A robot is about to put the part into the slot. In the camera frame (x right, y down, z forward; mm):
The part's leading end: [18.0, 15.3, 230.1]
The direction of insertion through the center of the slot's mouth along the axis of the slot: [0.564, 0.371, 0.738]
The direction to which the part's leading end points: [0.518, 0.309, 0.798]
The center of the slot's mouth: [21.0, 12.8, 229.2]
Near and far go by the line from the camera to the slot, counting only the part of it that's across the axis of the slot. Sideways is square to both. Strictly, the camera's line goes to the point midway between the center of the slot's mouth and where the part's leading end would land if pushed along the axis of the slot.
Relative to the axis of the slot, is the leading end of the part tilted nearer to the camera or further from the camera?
Further

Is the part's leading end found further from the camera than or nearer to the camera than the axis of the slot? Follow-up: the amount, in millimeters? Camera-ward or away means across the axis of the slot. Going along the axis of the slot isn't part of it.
Further, 1.5 mm

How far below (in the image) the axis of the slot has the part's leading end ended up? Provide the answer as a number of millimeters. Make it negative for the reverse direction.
3.8

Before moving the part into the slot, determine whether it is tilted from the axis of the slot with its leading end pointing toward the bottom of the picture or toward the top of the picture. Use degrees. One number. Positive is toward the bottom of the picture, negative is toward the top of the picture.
-2
